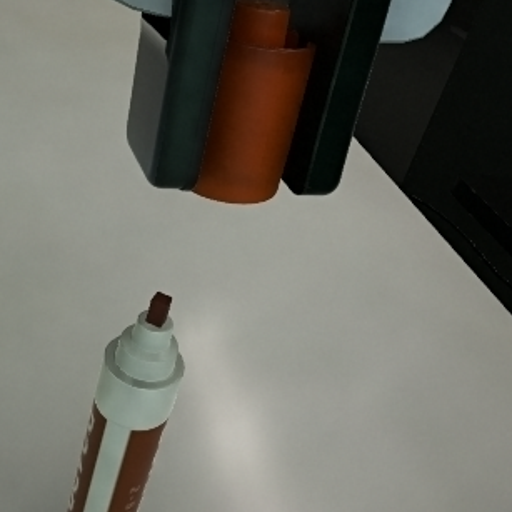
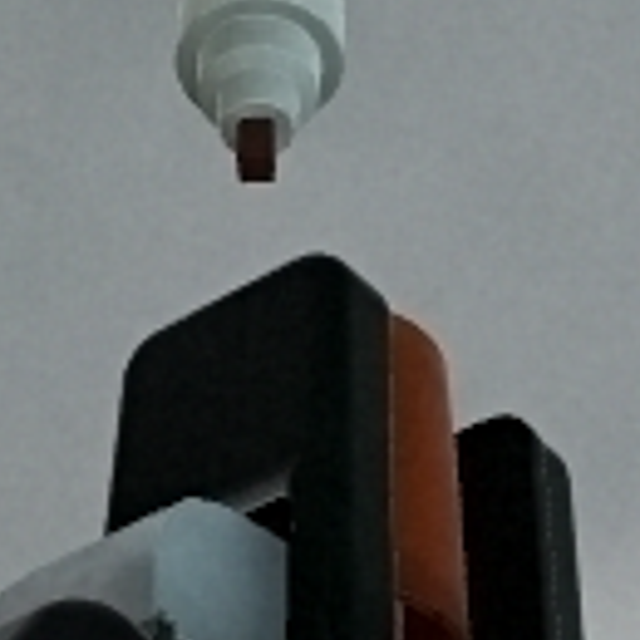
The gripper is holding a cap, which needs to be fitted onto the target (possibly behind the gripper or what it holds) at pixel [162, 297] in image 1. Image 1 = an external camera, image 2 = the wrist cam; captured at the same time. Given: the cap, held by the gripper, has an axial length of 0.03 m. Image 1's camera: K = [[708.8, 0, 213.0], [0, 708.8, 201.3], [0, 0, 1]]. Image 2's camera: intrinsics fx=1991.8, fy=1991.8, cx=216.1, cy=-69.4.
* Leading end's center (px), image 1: [225, 180]
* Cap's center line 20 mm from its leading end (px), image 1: [247, 67]
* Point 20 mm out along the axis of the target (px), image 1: [185, 216]
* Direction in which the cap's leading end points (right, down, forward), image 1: [-0.17, 0.89, 0.43]
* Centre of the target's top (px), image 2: [255, 170]
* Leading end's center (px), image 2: [336, 372]
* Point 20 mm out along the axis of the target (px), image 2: [251, 314]
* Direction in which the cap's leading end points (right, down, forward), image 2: [0.06, -0.63, 0.78]
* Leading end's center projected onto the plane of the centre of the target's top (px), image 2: [331, 112]
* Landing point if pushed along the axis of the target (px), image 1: [179, 331]
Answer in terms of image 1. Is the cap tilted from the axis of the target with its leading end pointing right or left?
Right
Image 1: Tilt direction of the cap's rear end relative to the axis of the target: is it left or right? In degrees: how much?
Left, 5 degrees
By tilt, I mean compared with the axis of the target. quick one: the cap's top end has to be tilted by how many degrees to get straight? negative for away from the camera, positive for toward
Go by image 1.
+2°
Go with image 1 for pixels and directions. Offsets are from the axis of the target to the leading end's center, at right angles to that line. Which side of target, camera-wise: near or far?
Near.
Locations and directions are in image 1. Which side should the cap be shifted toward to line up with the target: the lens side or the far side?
the far side
